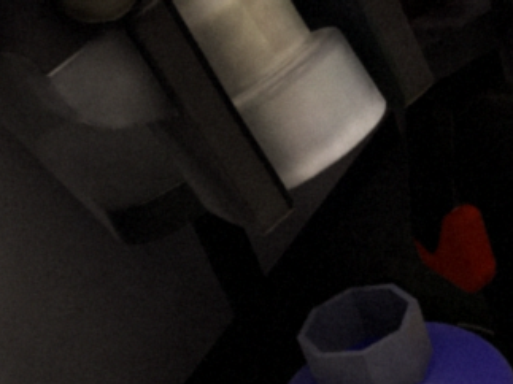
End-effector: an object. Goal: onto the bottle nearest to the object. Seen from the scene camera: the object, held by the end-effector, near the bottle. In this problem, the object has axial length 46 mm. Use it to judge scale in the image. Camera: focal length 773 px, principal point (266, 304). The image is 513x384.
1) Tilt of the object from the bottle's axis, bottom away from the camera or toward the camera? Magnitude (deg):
toward, 5 degrees
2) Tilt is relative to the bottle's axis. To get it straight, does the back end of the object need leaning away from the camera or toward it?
Toward the camera
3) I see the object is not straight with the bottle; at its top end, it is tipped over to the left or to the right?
It is tipped to the left.
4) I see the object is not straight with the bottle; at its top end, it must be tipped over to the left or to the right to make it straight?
It must be tipped to the right.
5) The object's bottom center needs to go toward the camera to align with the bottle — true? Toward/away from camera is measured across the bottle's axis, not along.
yes
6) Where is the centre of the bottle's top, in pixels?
(356, 319)
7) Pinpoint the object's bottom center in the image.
(313, 149)
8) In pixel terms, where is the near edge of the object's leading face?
(321, 173)
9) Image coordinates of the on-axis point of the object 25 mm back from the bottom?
(229, 22)
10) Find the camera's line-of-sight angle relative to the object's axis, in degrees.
75 degrees
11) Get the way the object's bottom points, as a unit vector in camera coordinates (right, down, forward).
[0.56, 0.74, 0.38]
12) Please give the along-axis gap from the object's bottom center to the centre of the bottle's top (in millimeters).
32.6 mm
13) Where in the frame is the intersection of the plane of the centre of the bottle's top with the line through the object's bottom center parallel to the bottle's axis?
(367, 301)
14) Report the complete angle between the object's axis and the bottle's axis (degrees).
14 degrees
